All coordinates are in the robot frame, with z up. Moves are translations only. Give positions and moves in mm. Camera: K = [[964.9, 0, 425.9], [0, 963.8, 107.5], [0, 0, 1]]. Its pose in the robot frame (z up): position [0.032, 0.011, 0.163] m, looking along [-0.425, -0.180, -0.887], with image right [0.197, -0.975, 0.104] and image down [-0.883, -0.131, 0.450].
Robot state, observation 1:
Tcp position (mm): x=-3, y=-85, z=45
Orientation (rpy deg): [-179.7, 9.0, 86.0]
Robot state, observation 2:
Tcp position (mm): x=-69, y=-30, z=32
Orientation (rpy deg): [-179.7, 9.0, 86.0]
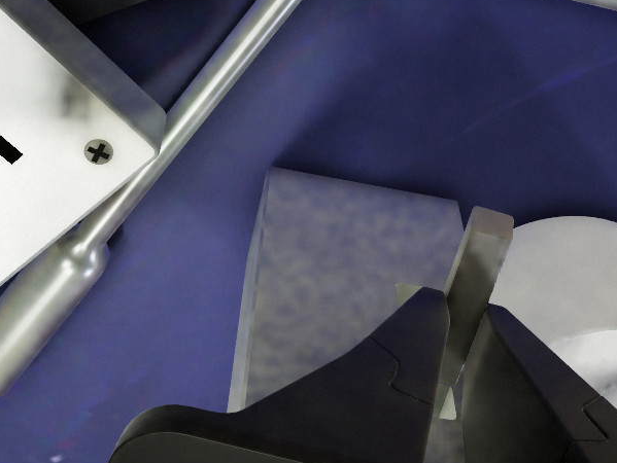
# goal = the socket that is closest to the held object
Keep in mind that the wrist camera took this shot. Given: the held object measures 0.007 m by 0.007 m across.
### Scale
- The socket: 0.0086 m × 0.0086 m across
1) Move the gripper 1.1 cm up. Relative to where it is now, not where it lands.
x=0, y=0, z=11

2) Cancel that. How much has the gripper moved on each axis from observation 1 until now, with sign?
x=-66, y=55, z=-13
